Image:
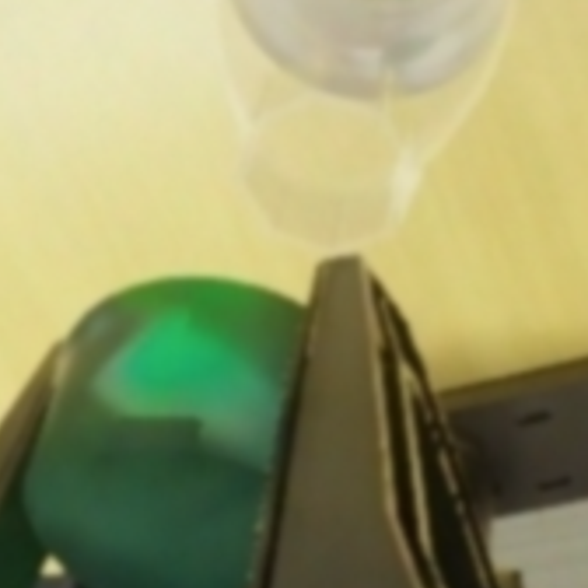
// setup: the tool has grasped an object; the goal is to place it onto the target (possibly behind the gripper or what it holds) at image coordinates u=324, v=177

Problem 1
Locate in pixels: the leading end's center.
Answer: (211, 397)
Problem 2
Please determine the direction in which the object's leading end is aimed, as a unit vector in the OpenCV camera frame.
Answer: [0.18, -0.60, 0.78]
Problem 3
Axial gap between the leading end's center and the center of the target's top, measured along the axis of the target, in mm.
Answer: 41.4 mm
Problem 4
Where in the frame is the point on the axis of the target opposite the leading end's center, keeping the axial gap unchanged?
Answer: (276, 384)
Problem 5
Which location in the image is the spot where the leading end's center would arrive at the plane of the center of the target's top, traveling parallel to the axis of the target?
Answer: (274, 191)
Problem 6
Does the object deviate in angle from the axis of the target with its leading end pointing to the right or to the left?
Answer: Left
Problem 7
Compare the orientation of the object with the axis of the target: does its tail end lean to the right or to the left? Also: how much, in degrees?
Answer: Right, 5 deg
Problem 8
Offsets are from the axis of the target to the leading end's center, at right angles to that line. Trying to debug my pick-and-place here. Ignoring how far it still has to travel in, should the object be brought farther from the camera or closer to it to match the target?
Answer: Closer
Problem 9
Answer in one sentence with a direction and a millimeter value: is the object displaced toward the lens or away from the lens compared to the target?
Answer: It is displaced 4.0 mm away from the lens.
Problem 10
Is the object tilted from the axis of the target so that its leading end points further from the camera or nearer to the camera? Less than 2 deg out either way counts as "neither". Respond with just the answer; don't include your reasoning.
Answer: Nearer
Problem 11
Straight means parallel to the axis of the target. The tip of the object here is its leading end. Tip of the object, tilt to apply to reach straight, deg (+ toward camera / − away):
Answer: -3°
